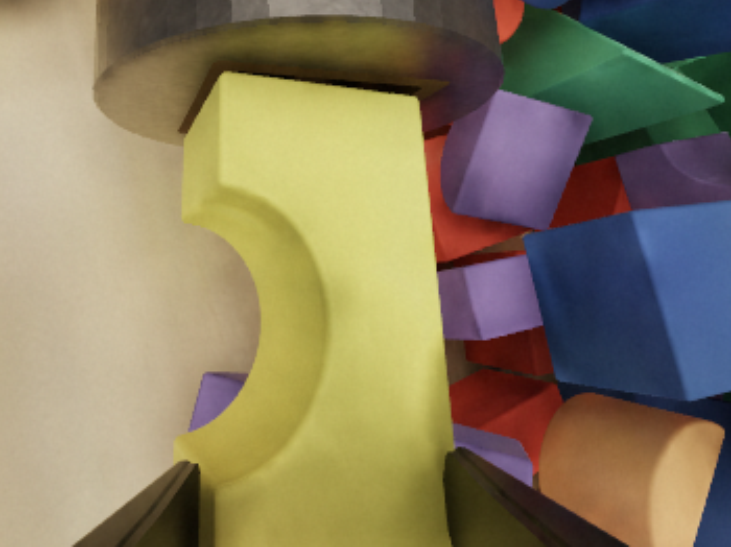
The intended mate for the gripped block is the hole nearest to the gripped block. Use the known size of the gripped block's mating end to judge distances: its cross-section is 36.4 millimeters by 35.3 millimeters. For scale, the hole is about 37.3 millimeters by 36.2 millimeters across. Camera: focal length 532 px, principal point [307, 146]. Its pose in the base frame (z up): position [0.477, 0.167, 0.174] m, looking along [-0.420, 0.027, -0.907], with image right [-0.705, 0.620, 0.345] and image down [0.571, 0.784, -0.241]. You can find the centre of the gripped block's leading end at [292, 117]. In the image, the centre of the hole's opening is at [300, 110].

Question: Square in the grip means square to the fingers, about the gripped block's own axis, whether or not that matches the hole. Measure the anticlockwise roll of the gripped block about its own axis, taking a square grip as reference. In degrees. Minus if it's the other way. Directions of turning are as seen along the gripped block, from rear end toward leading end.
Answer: -22
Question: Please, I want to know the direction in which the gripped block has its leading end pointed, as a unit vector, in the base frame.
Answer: [-0.64, -0.76, -0.06]
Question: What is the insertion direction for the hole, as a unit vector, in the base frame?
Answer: [-0.61, -0.79, 0.00]
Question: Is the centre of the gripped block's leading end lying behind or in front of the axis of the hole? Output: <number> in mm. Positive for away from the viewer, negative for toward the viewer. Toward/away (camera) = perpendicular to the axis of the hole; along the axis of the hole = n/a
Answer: -6.3
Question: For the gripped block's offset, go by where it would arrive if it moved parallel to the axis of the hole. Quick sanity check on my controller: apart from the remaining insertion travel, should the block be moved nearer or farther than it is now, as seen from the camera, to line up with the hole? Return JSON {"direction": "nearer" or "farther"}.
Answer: {"direction": "farther"}
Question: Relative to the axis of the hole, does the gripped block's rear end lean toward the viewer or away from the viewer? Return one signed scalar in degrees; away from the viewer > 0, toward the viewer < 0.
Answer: -4
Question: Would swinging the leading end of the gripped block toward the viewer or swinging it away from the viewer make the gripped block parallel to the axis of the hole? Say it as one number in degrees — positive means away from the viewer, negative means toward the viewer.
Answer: -4
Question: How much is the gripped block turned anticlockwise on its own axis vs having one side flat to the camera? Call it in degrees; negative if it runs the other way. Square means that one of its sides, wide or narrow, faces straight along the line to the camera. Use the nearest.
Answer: -21
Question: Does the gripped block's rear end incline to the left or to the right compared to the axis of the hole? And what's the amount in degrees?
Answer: left, 1°
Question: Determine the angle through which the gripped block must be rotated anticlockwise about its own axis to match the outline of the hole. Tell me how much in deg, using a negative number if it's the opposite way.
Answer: 1
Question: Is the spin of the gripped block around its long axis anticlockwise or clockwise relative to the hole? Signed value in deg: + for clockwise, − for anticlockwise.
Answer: 1
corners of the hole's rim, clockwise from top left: [232, 70], [424, 87], [345, 135], [196, 129]
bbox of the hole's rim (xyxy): [196, 70, 424, 135]
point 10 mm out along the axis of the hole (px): [303, 156]
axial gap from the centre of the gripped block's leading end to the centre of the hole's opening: 3.4 mm
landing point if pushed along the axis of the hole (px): [291, 101]
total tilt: 4°
